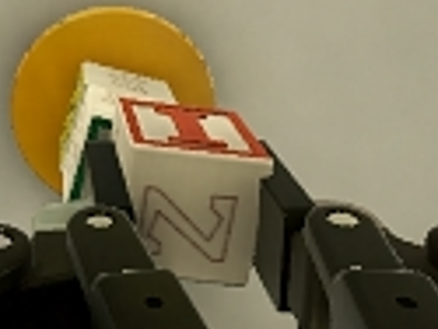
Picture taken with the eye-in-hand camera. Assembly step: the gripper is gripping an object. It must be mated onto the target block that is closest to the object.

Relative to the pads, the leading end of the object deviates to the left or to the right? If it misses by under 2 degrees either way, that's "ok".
ok
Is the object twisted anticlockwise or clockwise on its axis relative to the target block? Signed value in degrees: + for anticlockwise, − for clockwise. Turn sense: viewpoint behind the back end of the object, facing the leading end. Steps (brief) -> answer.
Across its leading end, its midline runs from (107, 152) to (225, 166)
Matched to the target block, that would run from (109, 145) to (223, 173)
So it's rolled about 7° anticlockwise
=> 7
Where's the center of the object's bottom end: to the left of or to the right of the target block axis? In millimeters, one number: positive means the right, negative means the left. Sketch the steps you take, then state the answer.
Leading end at (166, 159), target block at (131, 181)
Gap along the axis ≈ 3.5 mm
Pushed straight on, it lands at (164, 154)
Its miss has a component of 39.0 px to the right
Scale that way ≈ 3.88 px/mm
Offset = 39.0 / 3.88 = 10.1 mm
=> 10.1
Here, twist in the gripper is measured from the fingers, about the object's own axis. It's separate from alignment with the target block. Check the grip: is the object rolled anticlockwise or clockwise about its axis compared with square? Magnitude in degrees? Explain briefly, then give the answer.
Across its leading end, its midline runs from (107, 152) to (225, 166)
Square in the fingers, that would run from (106, 160) to (226, 159)
So it's rolled about 8° clockwise
=> 8 degrees clockwise
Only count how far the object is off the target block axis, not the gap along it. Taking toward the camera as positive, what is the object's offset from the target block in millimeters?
4.7 mm
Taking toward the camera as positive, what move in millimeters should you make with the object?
-4.7 mm
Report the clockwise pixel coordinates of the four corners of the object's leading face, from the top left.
(116, 95), (236, 110), (214, 220), (98, 206)
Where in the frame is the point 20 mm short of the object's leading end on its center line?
(181, 196)
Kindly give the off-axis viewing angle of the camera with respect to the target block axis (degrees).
23
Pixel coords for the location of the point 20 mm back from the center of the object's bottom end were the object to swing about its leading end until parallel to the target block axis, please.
(178, 192)
